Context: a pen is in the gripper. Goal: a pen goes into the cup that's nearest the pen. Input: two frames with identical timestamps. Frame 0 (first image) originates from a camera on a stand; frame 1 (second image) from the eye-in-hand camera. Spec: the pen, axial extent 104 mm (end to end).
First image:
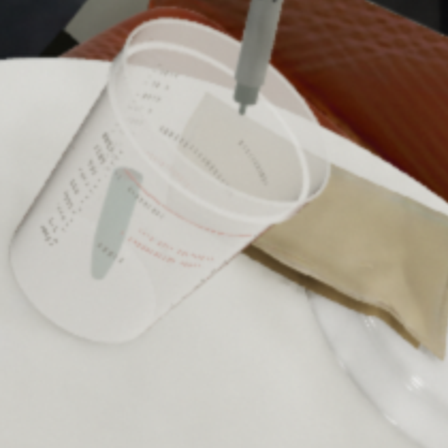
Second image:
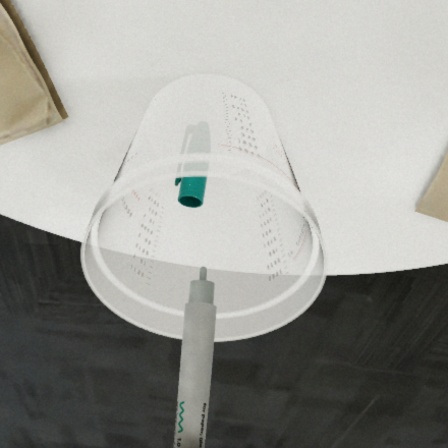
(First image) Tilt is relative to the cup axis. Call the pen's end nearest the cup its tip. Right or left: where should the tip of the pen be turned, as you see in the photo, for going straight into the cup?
left
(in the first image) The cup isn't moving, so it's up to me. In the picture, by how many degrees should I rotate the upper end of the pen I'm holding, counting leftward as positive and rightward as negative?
-25°
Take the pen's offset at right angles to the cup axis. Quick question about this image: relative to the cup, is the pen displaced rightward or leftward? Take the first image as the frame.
It's displaced rightward.
